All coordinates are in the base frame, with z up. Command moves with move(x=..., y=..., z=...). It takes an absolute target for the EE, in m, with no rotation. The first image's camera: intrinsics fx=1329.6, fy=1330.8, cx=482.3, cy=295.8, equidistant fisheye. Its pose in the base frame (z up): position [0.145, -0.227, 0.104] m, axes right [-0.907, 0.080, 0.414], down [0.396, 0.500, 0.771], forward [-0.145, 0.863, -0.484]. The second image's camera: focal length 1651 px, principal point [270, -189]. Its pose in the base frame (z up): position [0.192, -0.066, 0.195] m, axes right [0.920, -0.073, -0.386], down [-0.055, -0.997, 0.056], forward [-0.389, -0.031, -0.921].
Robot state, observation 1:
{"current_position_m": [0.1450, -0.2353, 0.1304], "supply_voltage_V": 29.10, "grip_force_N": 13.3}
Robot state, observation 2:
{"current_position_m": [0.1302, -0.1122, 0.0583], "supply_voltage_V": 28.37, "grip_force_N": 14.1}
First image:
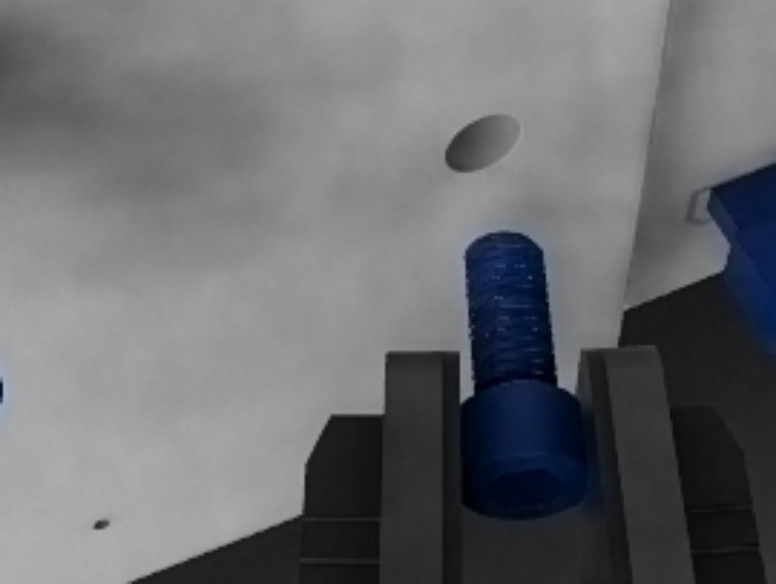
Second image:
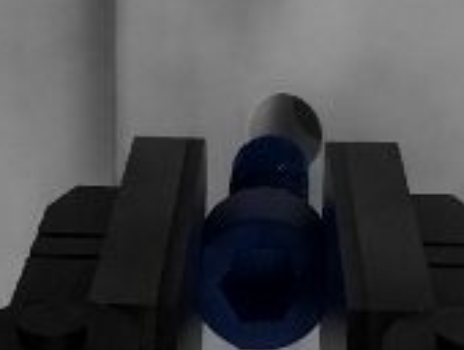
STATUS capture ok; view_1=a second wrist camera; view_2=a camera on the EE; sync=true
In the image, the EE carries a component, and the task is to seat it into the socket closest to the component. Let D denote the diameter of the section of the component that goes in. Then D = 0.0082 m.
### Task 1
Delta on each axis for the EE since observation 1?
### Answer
[-0.0148, 0.1231, -0.0721]
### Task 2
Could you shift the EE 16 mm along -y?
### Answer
move(x=0.1302, y=-0.1282, z=0.0583)
